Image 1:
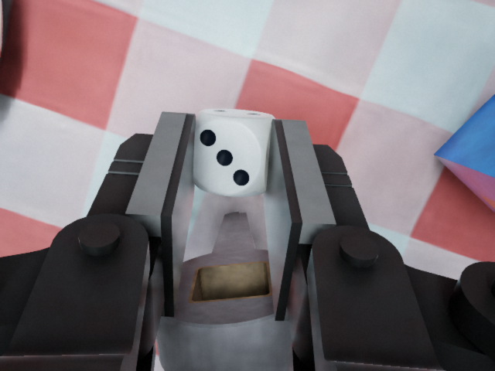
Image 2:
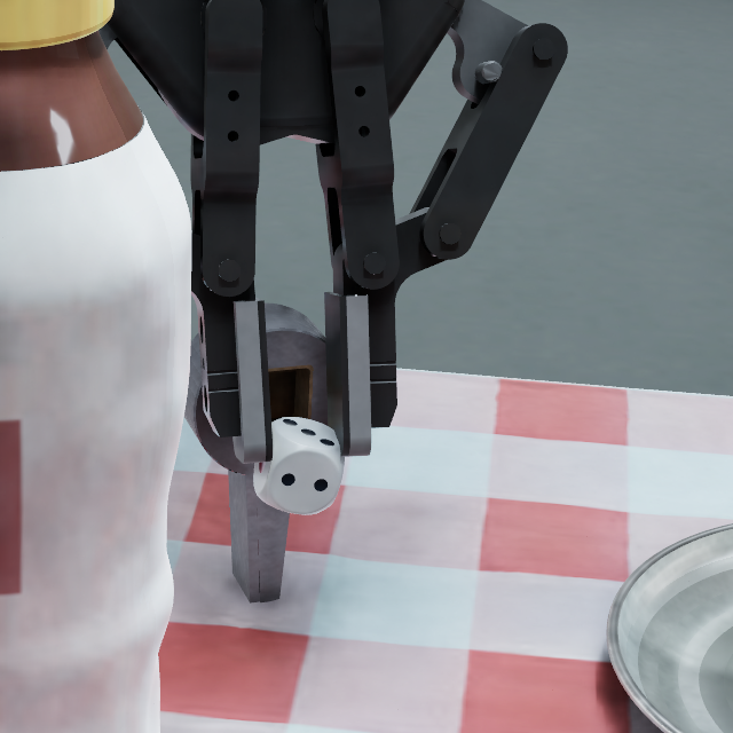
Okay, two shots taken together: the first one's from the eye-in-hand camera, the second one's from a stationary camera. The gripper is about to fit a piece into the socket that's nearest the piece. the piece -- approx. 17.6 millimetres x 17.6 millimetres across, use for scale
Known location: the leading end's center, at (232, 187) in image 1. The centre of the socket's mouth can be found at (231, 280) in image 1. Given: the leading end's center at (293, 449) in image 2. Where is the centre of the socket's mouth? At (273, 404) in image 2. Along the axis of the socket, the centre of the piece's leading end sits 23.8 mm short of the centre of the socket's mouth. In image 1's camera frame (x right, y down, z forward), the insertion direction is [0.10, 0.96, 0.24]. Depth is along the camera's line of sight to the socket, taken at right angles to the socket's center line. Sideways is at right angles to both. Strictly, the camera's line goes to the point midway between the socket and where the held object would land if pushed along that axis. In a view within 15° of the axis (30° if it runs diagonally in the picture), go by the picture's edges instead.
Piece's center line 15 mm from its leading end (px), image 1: (236, 124)
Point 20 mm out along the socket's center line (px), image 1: (222, 203)
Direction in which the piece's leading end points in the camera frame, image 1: [-0.07, 0.96, 0.26]
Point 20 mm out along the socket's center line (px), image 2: (298, 440)
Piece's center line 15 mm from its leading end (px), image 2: (302, 477)
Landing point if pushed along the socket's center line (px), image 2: (263, 406)
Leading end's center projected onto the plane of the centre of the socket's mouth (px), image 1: (241, 279)
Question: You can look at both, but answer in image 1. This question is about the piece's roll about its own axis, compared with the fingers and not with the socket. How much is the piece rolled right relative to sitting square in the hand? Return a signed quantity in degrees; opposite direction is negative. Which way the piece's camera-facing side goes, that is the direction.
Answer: -15
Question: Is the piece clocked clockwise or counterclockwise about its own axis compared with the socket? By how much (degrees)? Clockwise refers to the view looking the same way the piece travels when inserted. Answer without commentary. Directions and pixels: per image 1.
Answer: Clockwise, 13°
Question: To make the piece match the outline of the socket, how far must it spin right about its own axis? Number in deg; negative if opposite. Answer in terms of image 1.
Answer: 13
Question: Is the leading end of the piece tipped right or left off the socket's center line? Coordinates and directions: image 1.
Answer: Left
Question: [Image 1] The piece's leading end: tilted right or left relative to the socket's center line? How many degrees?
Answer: Left, 9°
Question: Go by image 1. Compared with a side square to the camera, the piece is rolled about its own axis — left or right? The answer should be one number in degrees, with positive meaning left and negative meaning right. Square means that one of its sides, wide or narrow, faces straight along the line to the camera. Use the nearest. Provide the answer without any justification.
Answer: 13
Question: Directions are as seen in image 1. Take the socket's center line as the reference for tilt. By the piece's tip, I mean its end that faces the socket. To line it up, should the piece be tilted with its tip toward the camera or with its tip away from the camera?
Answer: Tilt it 2° with its tip toward the camera.
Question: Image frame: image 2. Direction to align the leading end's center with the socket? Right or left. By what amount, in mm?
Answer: Right, 2.3 mm
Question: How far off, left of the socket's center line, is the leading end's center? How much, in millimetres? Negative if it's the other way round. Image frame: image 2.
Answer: 2.3
